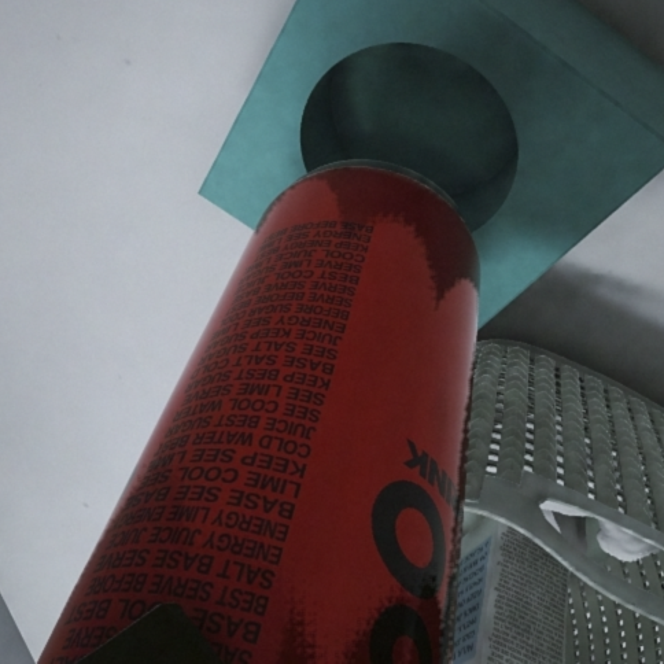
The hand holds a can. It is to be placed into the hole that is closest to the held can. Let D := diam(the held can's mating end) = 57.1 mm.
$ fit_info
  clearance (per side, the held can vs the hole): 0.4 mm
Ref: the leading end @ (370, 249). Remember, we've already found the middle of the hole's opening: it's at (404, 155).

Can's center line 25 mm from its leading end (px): (352, 312)
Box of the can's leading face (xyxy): [271, 157, 473, 324]
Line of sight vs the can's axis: 37°
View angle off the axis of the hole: 30°
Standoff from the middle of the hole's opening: 20.3 mm
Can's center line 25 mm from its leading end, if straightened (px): (343, 309)
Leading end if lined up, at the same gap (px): (386, 194)
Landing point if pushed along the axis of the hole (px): (388, 208)
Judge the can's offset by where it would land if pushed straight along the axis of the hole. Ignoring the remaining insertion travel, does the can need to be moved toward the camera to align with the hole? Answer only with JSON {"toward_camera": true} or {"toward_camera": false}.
{"toward_camera": true}
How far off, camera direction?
17.3 mm too far from the camera.
